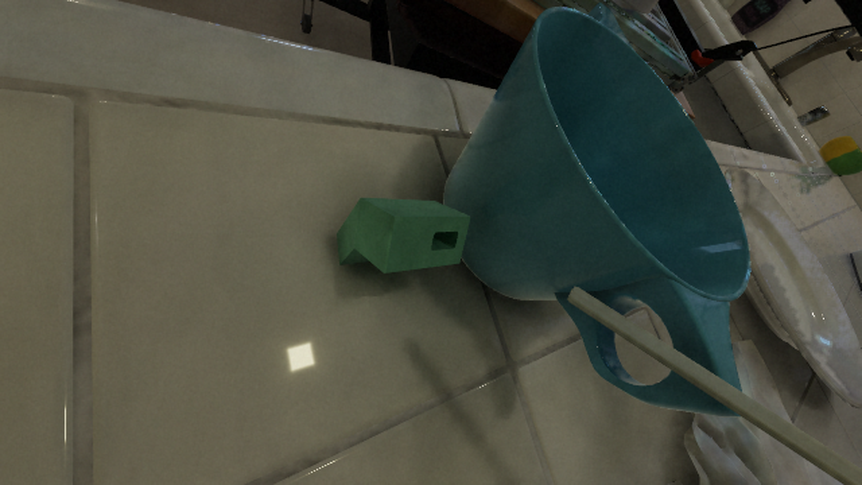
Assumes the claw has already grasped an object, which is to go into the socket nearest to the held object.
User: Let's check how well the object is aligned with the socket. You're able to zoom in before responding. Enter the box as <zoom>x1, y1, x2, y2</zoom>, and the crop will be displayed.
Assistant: <zoom>390, 15, 860, 485</zoom>
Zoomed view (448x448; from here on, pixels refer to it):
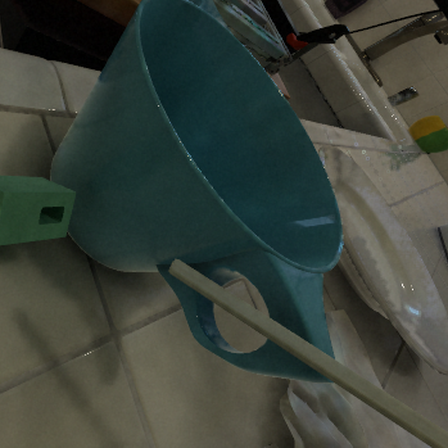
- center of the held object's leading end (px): (171, 264)
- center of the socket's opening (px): (51, 215)
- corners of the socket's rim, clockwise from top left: (41, 207), (65, 206), (61, 222), (38, 224)
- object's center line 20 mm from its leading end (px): (275, 333)
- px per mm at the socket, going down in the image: 3.6
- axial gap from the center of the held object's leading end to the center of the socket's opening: 34.5 mm
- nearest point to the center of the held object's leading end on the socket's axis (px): (163, 276)
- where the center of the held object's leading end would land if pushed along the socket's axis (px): (57, 206)

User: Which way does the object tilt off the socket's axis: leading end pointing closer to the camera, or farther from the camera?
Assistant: closer

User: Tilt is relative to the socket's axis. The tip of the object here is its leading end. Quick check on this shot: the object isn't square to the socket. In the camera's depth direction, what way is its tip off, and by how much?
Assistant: Toward the camera, 26.1°

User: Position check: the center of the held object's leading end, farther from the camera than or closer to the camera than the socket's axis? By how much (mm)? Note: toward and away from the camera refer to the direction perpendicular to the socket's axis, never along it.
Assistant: 0.5 mm farther

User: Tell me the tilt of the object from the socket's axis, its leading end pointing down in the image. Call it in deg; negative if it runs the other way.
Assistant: -6.5

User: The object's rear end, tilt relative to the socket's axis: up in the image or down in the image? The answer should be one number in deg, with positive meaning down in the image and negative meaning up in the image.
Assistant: 6.5
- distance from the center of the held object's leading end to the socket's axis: 2.9 mm
